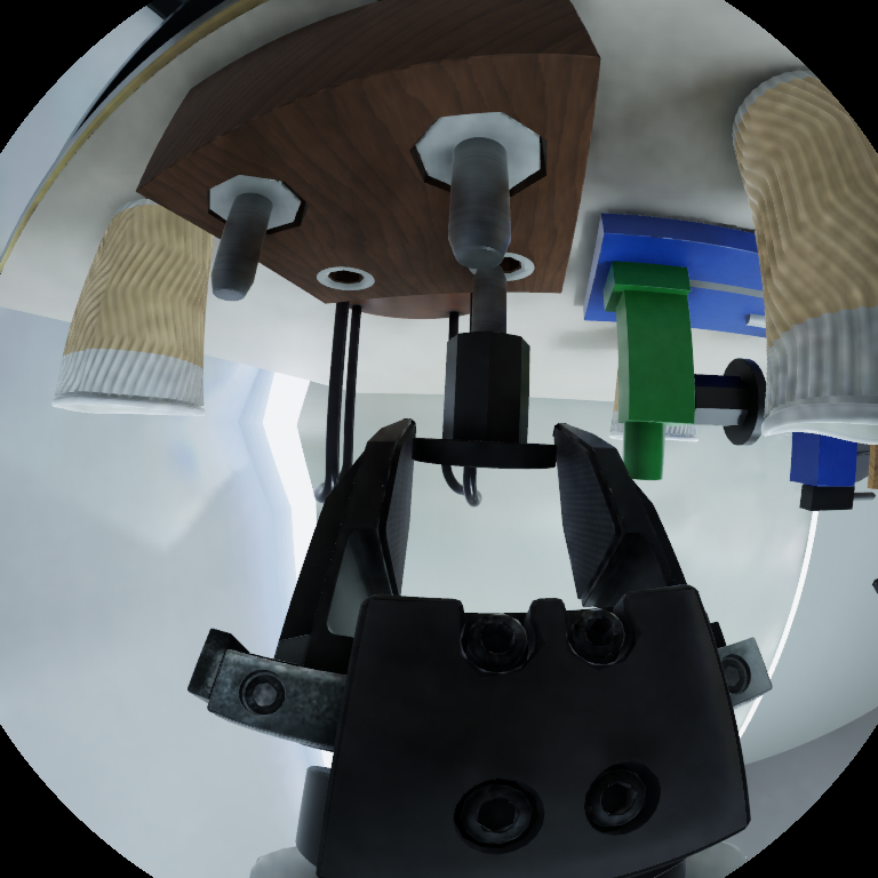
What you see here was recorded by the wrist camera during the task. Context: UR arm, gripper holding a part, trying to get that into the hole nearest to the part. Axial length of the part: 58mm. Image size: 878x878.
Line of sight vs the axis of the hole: 63°
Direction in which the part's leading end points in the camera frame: [0.05, -1.00, 0.00]
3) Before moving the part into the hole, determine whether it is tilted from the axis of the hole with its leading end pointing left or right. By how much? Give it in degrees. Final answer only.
0°
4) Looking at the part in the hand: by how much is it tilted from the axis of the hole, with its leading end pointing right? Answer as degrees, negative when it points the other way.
0
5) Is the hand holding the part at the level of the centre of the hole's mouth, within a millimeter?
Yes
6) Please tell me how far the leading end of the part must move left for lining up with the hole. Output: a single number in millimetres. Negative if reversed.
-3.5
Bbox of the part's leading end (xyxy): [476, 261, 503, 273]
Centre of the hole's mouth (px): (501, 267)
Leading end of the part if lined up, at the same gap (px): (501, 268)
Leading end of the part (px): (489, 268)
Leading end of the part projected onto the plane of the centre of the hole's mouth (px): (489, 266)
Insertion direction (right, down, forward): [0.05, -1.00, -0.01]
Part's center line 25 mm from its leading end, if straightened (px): (488, 346)
